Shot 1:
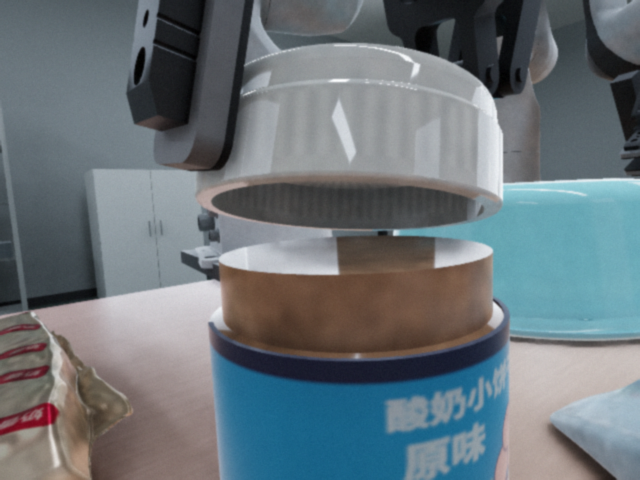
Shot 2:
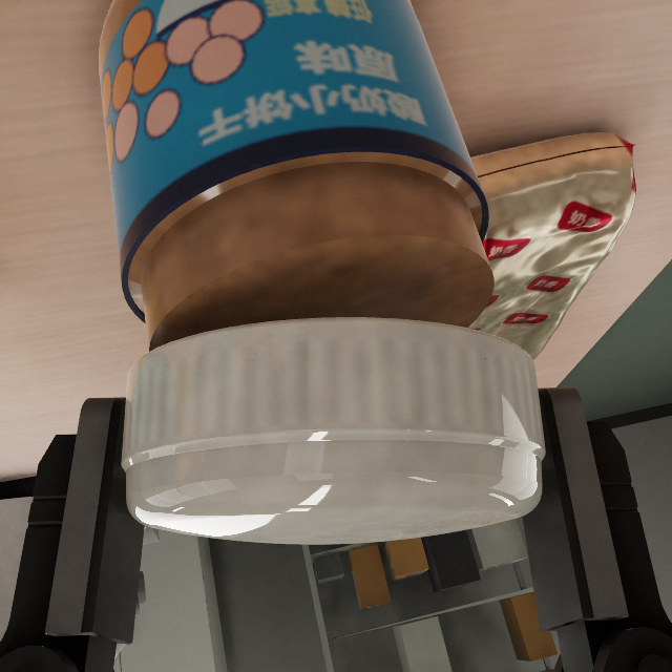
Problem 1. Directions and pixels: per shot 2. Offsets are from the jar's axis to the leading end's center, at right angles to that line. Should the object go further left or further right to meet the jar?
right
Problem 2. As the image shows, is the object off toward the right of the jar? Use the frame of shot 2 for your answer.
No
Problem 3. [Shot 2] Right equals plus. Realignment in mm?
1.0 mm
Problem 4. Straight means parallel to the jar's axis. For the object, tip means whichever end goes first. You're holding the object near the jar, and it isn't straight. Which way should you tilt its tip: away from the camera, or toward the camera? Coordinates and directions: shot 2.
away
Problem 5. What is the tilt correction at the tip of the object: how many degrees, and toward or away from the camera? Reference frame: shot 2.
5° away from the camera
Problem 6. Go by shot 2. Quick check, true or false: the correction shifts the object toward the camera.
True
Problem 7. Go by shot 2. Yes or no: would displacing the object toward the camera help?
Yes
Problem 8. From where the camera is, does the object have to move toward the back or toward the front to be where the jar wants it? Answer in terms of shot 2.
front
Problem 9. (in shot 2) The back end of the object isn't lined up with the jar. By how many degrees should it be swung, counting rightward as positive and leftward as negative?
+12°
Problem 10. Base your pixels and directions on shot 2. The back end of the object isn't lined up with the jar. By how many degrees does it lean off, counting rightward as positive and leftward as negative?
-12°
